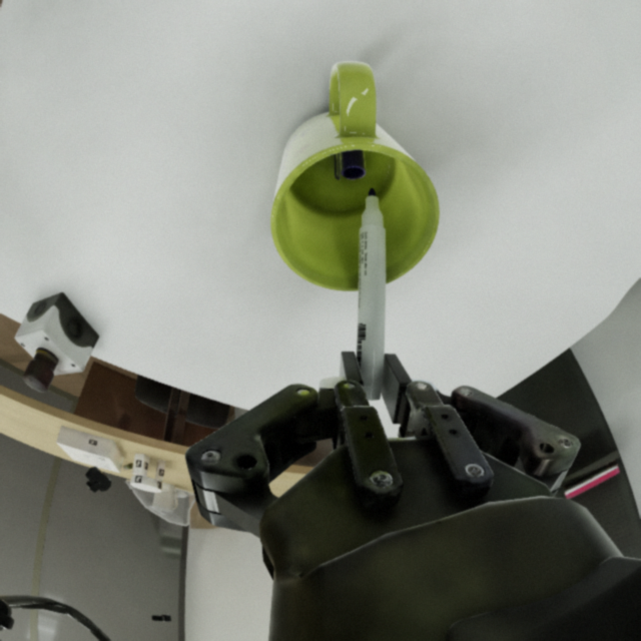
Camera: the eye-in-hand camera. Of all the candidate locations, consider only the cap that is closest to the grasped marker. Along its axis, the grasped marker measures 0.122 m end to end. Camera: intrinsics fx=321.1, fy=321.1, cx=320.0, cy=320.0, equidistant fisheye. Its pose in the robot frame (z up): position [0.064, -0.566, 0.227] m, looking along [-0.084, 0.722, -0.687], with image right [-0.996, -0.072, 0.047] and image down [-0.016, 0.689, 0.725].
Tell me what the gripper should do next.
Swing the grasped marker's back end 4 degrees right, pivoting on its leading end. Shift the grasped marker 10.4 mm left. Then push it straight in.
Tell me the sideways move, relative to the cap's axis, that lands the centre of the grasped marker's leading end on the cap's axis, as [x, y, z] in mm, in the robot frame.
[10.1, 1.9, -1.1]
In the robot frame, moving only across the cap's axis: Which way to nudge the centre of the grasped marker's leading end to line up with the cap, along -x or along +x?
+x
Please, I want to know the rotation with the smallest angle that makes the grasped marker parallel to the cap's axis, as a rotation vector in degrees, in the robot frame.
[0, -3, 2]
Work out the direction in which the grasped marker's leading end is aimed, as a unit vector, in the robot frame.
[-0.04, -0.59, -0.81]
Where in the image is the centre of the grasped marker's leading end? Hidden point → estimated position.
(371, 188)
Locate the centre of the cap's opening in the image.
(353, 173)
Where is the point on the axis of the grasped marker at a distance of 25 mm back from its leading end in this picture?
(372, 224)
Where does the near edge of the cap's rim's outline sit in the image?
(352, 167)
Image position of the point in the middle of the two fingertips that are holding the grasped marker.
(367, 369)
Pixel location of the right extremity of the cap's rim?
(364, 172)
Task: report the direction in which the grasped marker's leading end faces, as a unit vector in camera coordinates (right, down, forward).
[0.05, -0.99, 0.14]
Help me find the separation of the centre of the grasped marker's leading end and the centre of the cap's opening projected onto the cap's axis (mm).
11.5
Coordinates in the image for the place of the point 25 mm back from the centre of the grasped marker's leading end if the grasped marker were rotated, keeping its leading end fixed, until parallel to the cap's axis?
(375, 225)
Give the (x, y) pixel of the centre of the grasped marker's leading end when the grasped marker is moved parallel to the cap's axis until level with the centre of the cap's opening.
(370, 172)
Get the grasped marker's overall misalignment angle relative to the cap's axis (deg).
4
